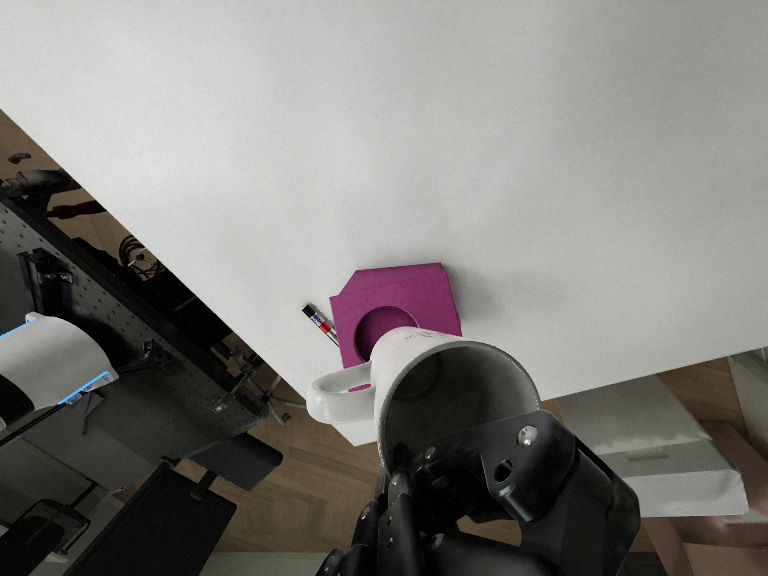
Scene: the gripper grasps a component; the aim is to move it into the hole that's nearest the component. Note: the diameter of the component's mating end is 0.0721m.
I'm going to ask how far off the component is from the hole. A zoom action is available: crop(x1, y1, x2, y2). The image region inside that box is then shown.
crop(300, 230, 520, 450)
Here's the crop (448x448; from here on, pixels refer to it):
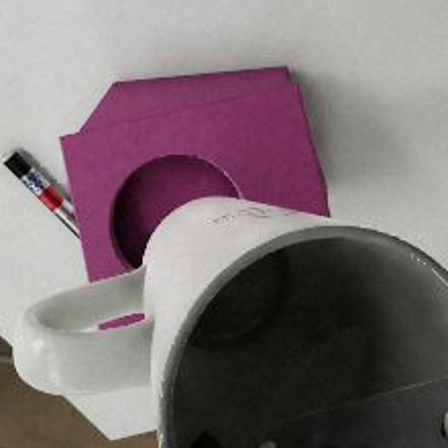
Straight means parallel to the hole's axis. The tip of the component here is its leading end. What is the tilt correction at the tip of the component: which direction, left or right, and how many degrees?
Right, 9°
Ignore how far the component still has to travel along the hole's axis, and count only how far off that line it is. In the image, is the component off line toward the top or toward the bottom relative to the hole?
Toward the bottom
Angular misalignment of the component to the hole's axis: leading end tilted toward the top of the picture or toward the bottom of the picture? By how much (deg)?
3 degrees up
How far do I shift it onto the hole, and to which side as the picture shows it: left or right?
17.7 mm to the left
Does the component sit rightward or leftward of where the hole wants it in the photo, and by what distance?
Rightward, 17.7 mm
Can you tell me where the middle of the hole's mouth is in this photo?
(178, 223)
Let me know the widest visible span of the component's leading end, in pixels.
152
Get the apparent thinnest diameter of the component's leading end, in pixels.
145
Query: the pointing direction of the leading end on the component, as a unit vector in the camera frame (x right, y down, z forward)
[-0.14, 0.03, 0.99]
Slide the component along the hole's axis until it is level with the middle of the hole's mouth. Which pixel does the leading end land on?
(212, 259)
